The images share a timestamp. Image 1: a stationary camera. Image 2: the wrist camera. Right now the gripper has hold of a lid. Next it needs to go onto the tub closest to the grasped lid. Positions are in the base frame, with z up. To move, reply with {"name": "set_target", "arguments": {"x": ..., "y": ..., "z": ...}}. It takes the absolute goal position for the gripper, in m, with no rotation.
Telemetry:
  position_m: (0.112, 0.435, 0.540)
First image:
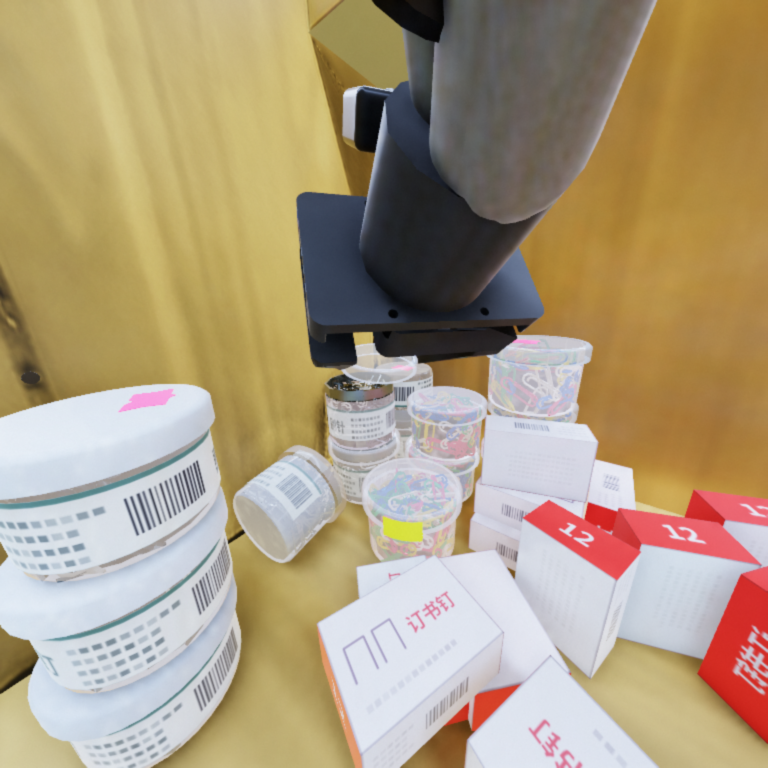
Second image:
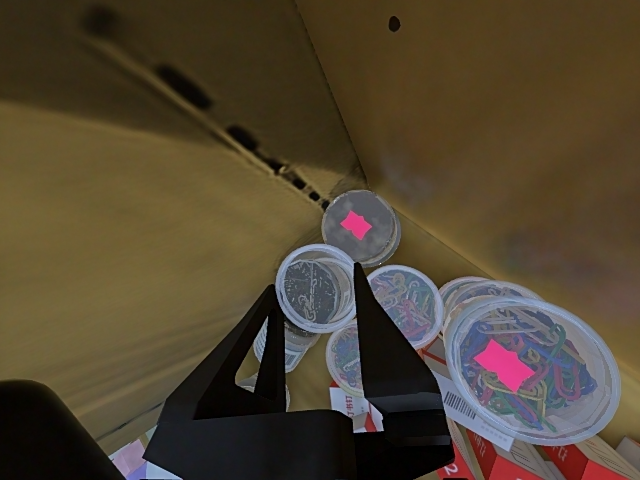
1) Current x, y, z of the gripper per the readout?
(0.112, 0.435, 0.540)
